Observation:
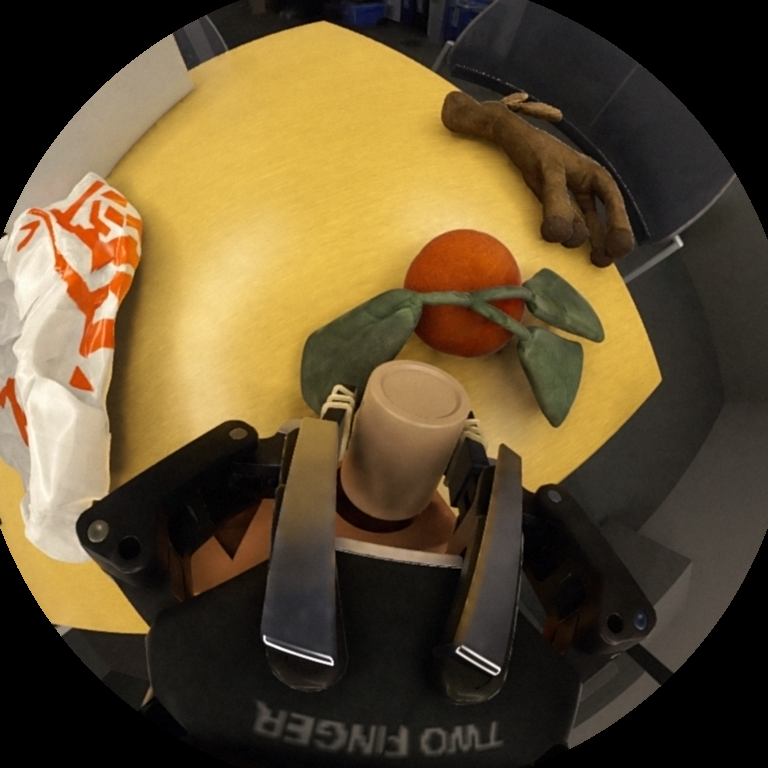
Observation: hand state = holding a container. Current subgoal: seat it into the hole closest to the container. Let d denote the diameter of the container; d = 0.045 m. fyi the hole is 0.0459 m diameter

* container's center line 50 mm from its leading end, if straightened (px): (419, 385)
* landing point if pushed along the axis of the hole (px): (385, 487)
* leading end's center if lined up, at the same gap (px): (379, 482)
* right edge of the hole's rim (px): (422, 507)
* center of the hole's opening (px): (376, 492)
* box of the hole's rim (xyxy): [327, 459, 422, 533]
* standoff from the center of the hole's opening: 7.5 mm
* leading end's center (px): (388, 477)
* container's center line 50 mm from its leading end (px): (418, 396)

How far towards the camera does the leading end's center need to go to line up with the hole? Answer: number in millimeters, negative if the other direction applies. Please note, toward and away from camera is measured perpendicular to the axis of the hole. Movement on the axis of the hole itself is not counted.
5.0

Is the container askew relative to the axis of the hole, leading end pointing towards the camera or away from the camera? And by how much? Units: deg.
away, 9°

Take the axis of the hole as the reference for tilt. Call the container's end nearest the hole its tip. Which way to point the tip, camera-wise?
Toward the camera.
